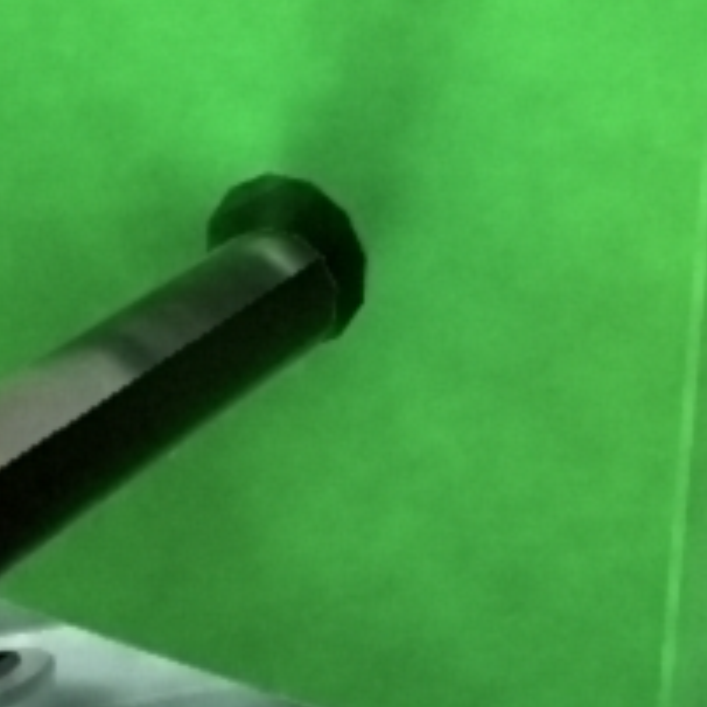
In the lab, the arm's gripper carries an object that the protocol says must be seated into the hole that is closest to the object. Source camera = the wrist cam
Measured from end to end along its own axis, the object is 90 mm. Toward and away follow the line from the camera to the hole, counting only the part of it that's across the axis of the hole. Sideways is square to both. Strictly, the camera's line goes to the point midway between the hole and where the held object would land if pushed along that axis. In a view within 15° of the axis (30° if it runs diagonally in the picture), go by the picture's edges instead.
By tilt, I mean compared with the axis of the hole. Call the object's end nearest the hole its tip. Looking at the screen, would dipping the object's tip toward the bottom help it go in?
Yes
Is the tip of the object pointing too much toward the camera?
No
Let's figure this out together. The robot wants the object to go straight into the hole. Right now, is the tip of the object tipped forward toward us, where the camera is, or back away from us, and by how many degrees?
Back away from us, 2 degrees.
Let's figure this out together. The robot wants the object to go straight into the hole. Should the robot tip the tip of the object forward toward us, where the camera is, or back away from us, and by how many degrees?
Forward toward us, 2 degrees.
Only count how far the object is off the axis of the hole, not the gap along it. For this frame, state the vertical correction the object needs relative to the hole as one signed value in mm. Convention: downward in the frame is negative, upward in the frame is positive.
+1.6 mm
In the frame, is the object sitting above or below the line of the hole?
Below
